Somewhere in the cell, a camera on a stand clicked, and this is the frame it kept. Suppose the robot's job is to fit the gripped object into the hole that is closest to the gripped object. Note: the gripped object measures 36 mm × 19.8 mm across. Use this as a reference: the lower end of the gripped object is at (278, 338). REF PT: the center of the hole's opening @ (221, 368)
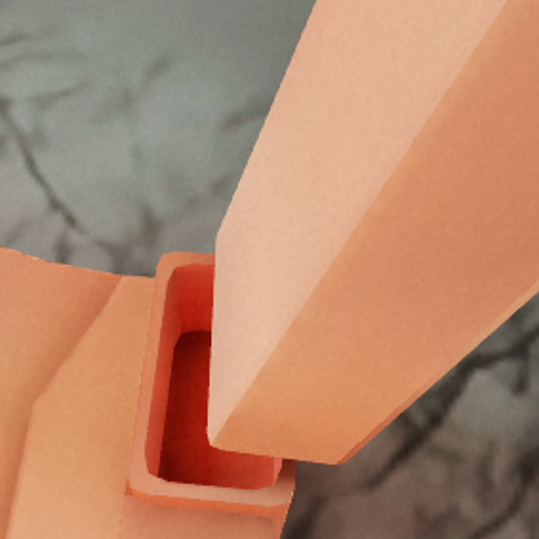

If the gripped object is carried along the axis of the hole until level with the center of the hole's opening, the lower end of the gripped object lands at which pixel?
(275, 361)
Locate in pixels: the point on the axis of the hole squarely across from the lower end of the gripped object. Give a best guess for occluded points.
(221, 346)
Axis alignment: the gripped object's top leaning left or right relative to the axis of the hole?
right
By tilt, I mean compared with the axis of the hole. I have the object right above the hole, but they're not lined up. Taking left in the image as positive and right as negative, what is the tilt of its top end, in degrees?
-13°
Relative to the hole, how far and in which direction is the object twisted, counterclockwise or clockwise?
It's twisted 3° counterclockwise.
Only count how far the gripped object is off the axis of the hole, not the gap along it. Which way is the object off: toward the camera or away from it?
Away from the camera, 2.1 mm.
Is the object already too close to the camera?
No
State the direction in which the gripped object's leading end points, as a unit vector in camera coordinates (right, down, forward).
[-0.20, 0.49, 0.85]
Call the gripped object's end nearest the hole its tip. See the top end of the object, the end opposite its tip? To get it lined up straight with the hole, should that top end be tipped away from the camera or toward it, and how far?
Toward the camera, 3 degrees.
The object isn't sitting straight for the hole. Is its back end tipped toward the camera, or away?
Away
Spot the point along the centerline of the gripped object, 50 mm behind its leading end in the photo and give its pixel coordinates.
(438, 97)
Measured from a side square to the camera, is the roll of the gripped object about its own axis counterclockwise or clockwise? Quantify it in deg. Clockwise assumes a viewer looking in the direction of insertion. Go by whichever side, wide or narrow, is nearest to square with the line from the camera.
counterclockwise, 29 degrees
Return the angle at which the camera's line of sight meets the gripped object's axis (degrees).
33 degrees
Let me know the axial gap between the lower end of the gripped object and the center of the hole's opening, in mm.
7.9 mm
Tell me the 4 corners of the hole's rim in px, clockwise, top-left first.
(168, 260), (293, 270), (281, 494), (139, 480)
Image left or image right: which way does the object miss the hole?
Image right
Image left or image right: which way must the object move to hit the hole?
Image left
